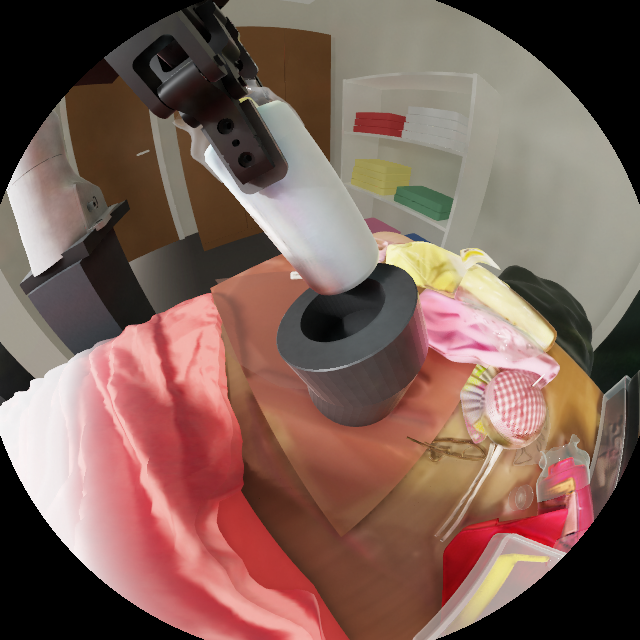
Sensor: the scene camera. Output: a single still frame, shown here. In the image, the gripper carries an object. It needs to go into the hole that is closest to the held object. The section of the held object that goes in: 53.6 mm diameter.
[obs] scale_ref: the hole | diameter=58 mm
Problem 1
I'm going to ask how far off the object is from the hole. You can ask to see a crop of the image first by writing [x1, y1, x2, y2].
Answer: [210, 70, 530, 390]
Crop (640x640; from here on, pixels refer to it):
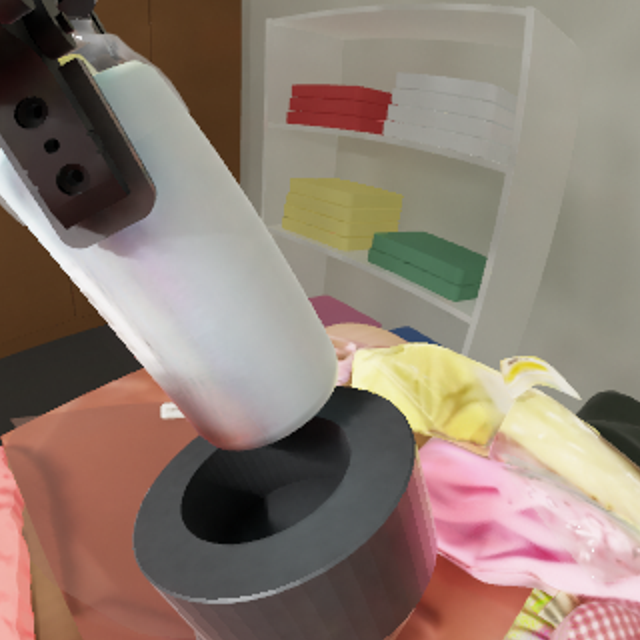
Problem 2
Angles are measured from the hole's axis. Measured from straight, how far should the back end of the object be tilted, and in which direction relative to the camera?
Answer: 8°, away from the camera
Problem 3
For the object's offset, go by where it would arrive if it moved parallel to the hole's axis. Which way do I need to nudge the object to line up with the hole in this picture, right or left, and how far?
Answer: Left, 14 mm
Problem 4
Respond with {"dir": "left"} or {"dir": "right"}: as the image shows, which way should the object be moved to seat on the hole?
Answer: {"dir": "left"}
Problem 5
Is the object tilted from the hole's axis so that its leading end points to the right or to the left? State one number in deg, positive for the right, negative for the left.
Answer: +6
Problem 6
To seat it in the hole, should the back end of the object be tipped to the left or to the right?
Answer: right
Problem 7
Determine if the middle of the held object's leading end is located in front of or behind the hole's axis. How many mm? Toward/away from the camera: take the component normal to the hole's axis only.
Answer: Behind, 21 mm
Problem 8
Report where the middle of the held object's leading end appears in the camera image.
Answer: (268, 394)
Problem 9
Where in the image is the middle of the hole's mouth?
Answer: (261, 472)
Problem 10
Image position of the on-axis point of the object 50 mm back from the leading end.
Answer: (187, 274)
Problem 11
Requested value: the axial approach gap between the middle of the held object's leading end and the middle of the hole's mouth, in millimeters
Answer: 12 mm
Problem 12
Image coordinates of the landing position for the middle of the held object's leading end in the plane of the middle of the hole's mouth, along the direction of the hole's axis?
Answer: (283, 423)
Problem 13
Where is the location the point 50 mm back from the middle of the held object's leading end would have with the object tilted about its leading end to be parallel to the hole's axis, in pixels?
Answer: (199, 262)
